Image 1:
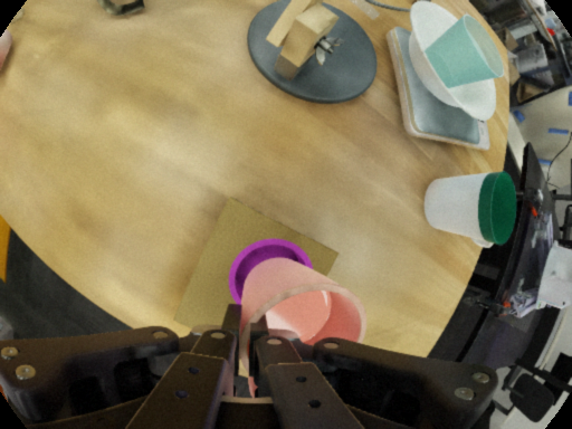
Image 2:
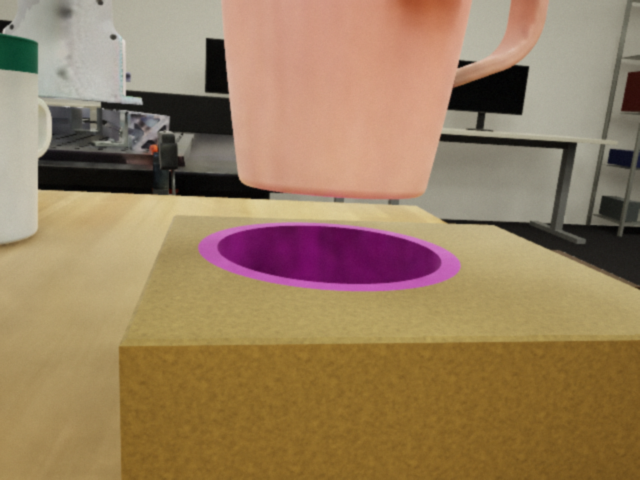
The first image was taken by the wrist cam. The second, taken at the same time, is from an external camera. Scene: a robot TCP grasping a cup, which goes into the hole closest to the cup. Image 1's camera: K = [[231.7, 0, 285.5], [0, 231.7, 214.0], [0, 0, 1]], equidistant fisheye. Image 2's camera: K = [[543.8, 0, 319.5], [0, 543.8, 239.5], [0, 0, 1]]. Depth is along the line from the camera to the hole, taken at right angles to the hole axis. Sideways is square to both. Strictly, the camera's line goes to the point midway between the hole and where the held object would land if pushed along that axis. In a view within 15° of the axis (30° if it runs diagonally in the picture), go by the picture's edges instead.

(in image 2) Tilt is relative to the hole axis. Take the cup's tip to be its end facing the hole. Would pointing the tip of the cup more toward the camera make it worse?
Yes
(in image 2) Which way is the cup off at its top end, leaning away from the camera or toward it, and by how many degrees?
Away from the camera, 3.3°
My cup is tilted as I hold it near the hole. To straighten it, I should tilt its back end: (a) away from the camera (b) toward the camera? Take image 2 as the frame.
b
